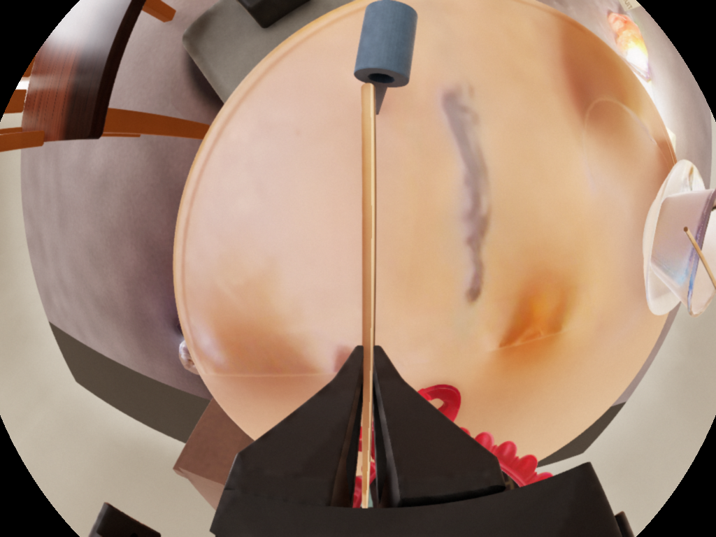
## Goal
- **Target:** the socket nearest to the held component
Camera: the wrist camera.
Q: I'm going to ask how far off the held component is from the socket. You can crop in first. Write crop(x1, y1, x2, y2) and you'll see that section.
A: crop(340, 60, 440, 160)
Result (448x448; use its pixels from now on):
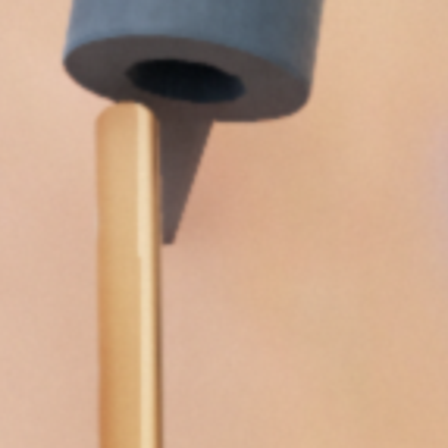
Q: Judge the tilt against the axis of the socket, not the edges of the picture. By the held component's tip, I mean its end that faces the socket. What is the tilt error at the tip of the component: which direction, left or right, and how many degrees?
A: Left, 8°
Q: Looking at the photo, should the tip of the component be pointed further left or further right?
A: It should be pointed further right.
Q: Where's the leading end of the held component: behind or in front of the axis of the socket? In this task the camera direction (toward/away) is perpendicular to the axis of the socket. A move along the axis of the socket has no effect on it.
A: behind
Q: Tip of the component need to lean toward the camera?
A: Yes
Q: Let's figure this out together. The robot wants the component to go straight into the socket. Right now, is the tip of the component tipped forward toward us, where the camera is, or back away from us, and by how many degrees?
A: Back away from us, 11 degrees.
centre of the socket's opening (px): (185, 81)
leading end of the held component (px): (126, 113)
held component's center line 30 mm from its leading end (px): (130, 417)
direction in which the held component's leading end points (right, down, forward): [0.00, -0.99, -0.17]
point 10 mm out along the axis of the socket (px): (169, 185)
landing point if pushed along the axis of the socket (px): (129, 96)
